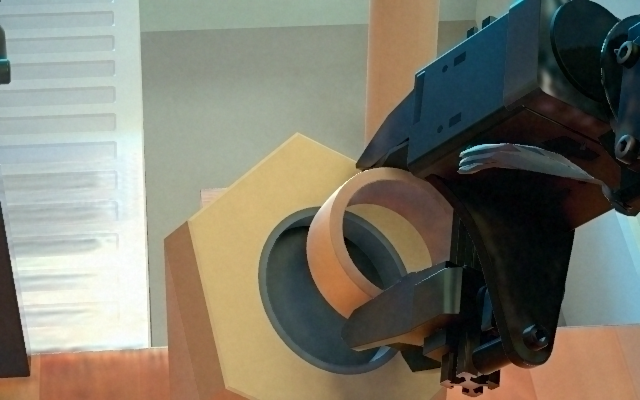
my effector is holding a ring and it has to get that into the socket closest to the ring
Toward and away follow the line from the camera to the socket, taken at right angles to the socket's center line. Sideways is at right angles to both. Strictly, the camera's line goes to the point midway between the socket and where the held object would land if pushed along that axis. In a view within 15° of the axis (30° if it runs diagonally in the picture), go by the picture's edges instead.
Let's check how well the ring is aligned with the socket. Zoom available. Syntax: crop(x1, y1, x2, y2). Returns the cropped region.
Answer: crop(120, 30, 490, 400)
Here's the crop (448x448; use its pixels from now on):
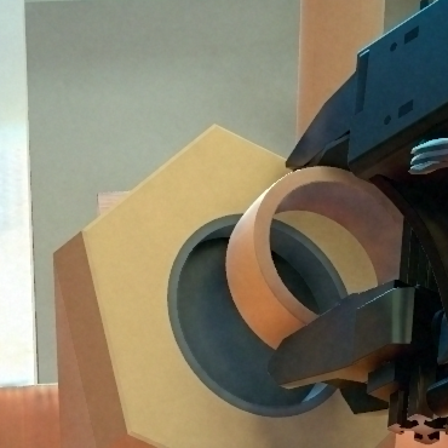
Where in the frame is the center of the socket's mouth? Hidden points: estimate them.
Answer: (262, 314)
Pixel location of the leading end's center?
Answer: (310, 279)
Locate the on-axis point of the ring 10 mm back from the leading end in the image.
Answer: (330, 261)
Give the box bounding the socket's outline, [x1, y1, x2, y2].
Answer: [176, 223, 346, 406]
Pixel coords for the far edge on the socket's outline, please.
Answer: (328, 272)
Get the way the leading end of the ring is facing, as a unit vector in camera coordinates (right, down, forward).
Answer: [-0.40, 0.41, 0.82]
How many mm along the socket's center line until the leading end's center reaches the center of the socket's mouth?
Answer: 9.5 mm
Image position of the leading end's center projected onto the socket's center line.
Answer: (284, 300)
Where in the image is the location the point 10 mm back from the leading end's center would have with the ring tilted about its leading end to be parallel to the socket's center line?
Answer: (333, 264)
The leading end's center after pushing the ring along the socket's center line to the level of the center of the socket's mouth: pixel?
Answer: (288, 293)
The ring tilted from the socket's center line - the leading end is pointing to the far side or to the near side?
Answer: Far side
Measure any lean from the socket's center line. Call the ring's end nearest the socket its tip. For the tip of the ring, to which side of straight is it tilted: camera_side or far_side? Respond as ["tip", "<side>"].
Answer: ["tip", "far_side"]
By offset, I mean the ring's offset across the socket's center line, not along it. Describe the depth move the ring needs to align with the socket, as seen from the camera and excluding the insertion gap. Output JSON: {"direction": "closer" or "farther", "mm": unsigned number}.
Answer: {"direction": "closer", "mm": 8.8}
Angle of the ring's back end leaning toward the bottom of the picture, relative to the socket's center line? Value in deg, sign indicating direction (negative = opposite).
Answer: -5
